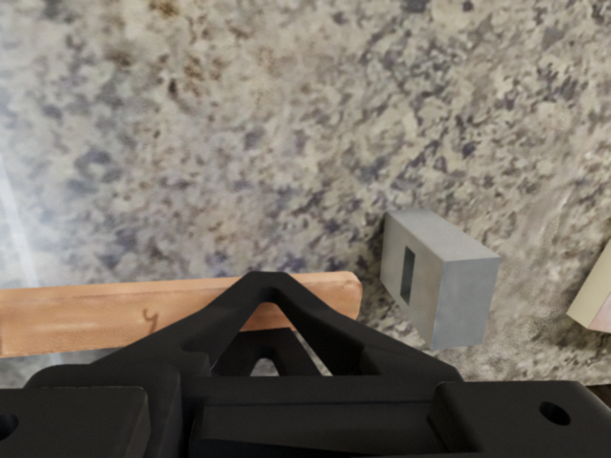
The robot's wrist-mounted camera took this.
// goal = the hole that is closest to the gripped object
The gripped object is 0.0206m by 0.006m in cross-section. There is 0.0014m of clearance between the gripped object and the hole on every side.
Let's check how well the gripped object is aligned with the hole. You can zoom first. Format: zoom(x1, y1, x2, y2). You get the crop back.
zoom(220, 170, 460, 410)
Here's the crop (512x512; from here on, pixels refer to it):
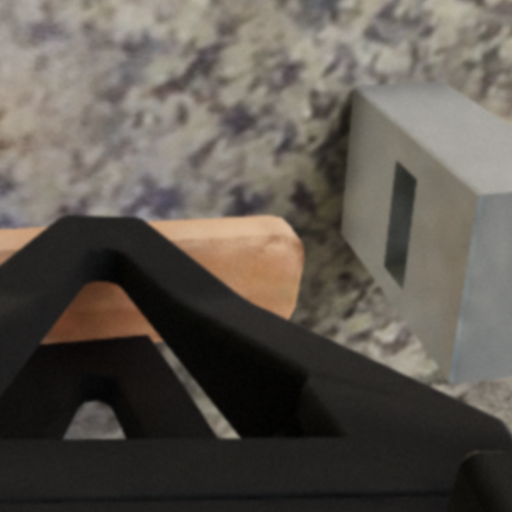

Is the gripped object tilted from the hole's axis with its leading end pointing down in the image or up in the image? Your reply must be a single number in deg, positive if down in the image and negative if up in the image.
1

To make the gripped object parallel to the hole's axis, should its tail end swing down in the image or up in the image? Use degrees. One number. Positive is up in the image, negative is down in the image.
-1

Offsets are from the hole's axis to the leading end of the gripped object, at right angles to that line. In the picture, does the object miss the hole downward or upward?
It misses downward in the picture.

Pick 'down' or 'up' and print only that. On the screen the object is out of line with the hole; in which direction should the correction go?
up

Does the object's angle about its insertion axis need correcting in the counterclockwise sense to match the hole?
Yes.

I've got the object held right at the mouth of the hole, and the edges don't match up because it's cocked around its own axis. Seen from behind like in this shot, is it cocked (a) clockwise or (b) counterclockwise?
a

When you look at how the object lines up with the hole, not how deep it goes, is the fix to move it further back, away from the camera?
Yes

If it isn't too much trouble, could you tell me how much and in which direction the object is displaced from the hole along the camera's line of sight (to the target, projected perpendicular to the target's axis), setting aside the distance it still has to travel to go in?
3.1 mm toward the camera

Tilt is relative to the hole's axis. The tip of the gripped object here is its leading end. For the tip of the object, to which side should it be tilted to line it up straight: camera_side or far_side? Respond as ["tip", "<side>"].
["tip", "camera_side"]

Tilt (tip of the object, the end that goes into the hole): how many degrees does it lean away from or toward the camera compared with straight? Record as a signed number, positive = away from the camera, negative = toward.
6°

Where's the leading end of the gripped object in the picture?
(293, 272)

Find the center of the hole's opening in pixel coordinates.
(399, 225)

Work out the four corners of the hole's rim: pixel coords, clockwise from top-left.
(396, 159), (416, 179), (402, 290), (383, 266)

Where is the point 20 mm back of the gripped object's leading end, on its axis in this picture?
(185, 280)

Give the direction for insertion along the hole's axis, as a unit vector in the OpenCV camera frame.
[0.99, -0.06, 0.16]

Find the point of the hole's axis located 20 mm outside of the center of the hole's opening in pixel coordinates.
(297, 234)

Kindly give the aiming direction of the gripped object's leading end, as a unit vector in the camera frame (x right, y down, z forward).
[0.96, -0.02, 0.26]

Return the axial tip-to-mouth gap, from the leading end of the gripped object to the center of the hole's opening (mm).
22.5

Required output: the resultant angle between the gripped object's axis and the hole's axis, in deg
6
